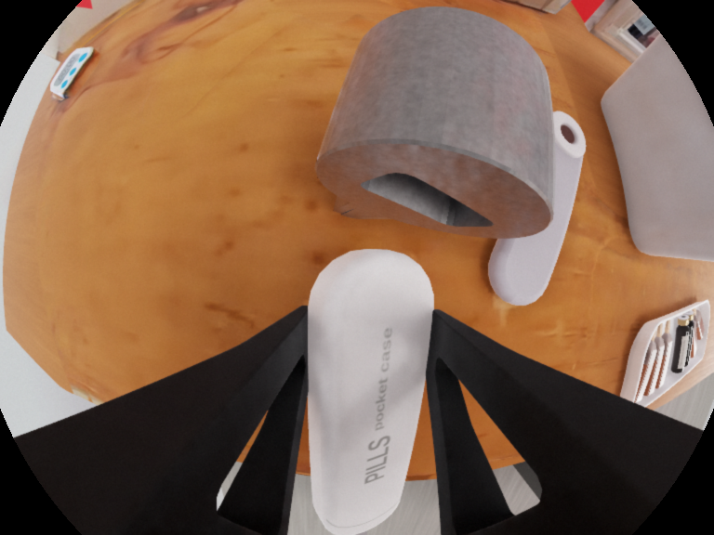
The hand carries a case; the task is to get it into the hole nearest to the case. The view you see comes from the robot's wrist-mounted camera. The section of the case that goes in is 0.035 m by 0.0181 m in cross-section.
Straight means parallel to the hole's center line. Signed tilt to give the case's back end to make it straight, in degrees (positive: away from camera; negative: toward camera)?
-5°
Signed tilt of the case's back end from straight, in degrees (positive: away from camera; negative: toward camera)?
+5°
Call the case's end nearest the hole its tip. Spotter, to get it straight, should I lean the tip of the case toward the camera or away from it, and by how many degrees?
Away from the camera, 5°
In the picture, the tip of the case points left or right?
left
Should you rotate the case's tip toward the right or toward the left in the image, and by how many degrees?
Toward the right, 10°
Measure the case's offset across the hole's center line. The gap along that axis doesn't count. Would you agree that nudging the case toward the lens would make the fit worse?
No
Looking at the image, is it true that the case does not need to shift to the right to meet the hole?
No
